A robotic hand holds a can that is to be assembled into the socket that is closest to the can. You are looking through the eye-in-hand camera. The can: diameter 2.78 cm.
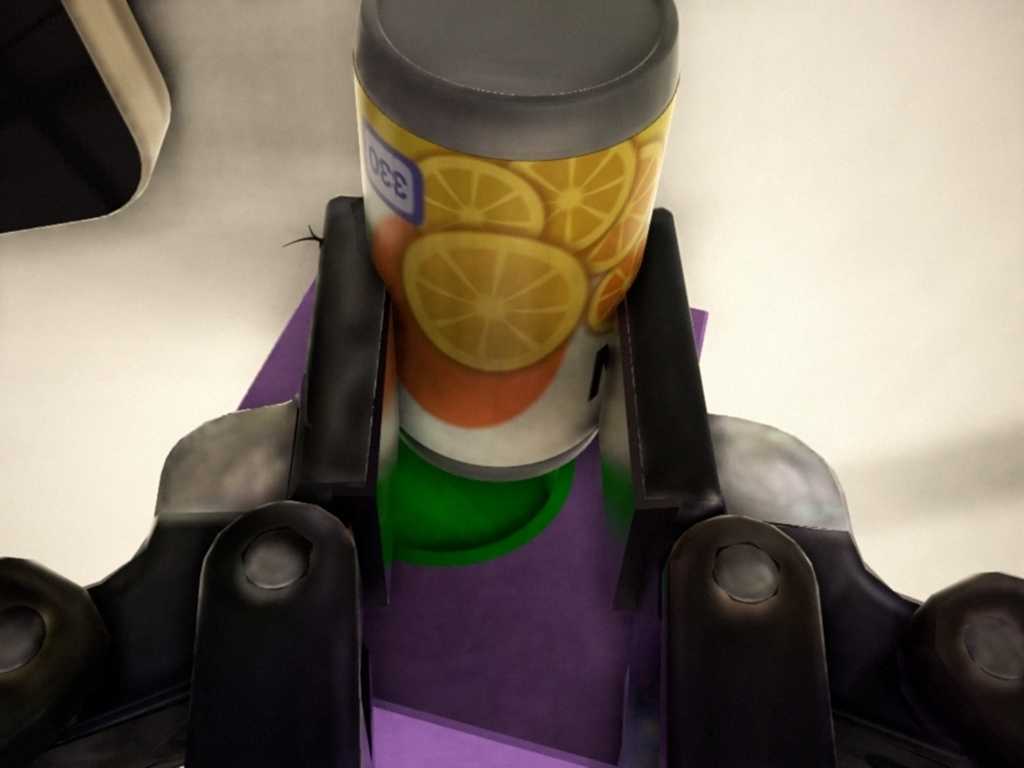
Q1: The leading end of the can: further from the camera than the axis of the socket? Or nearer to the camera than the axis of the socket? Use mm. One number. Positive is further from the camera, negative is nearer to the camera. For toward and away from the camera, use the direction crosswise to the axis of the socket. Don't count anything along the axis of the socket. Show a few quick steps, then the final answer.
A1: Leading end at [496, 388], socket at [443, 452]
Gap along the axis ≈ 8.2 mm
Pushed straight in, it lands at [491, 432]
Its miss has a component of 23.7 px further from the camera
Scale that way ≈ 6.29 px/mm
Offset = 23.7 / 6.29 = 3.8 mm
So: 3.8
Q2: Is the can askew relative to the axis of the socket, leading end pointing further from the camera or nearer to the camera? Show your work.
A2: If it were straight, the can would be seen about 42° from end-on
It's seen about 38° from end-on
Its tail end leans 42 - 38 = 4° nearer to the camera, so its leading end points further from the camera
So: Further
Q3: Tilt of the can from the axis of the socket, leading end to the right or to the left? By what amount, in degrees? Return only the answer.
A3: 1° right
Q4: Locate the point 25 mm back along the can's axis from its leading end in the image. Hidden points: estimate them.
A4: [506, 235]
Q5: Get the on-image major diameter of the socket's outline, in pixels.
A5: 234
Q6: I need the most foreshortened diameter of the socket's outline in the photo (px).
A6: 184
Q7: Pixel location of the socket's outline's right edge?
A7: [559, 460]
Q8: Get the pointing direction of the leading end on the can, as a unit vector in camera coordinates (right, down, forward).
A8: [-0.05, 0.62, 0.78]
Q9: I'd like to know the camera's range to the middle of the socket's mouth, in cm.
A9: 12.9 cm
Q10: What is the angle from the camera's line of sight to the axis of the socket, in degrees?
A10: 38
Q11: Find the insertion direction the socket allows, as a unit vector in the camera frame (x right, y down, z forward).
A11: [-0.08, 0.67, 0.74]
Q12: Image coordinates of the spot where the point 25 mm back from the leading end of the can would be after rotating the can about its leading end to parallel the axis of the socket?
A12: [511, 224]
